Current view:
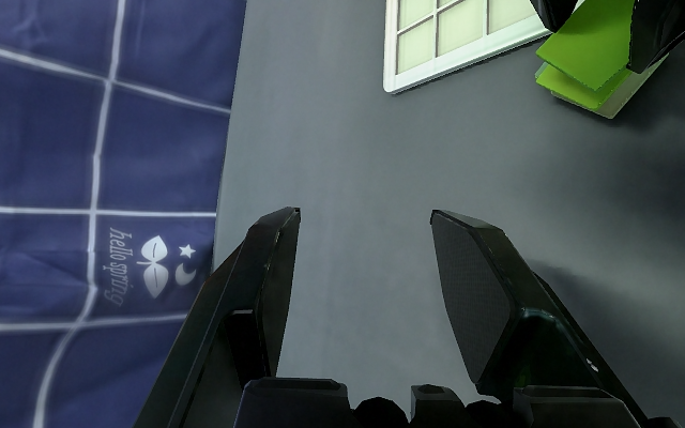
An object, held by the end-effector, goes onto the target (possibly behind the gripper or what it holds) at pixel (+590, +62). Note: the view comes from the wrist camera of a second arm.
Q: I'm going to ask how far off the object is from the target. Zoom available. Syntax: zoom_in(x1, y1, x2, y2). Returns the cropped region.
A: zoom_in(405, 0, 685, 280)
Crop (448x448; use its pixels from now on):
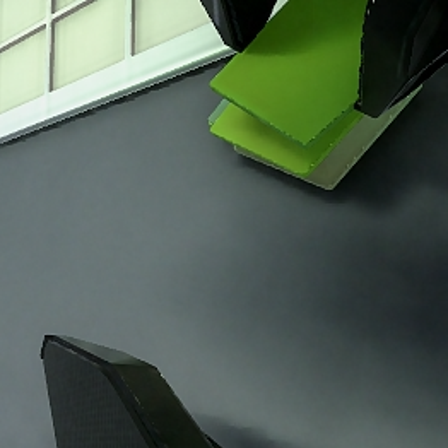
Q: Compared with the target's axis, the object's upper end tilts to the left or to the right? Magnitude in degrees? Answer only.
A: right, 6 deg
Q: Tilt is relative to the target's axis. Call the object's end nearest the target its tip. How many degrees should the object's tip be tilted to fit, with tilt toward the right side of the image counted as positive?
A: 6°
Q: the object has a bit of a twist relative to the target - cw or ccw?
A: cw
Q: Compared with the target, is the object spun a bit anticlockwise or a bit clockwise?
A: clockwise
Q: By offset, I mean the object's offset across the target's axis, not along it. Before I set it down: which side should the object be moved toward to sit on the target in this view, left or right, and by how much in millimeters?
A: Left, 5.1 millimeters
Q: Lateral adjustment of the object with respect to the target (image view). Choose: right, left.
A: Left
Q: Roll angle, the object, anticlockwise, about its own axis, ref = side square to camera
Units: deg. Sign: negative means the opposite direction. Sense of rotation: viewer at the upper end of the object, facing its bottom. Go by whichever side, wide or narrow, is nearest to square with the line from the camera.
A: 35
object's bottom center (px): [312, 64]
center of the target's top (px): [296, 99]
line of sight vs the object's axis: 28 deg
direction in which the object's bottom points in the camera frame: [0.68, 0.09, 0.73]
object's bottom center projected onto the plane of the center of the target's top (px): [325, 89]
